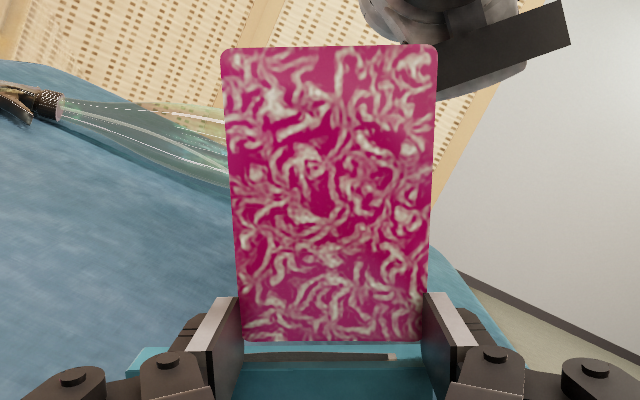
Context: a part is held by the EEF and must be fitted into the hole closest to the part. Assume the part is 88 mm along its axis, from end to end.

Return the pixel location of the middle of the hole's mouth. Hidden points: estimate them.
[290, 356]

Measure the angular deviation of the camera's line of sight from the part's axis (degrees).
57

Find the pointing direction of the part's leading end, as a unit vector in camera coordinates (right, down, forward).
[0.02, 0.96, 0.29]

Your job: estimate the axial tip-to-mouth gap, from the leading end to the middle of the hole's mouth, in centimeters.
0.60

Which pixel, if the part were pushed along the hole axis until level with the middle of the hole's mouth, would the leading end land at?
[332, 358]

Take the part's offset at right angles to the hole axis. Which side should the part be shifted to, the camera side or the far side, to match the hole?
The far side, 2.3 mm.

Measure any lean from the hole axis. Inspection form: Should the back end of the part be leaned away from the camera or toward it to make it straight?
The back end should be leaned 5° away from the camera.

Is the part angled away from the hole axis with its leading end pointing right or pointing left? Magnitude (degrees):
0°
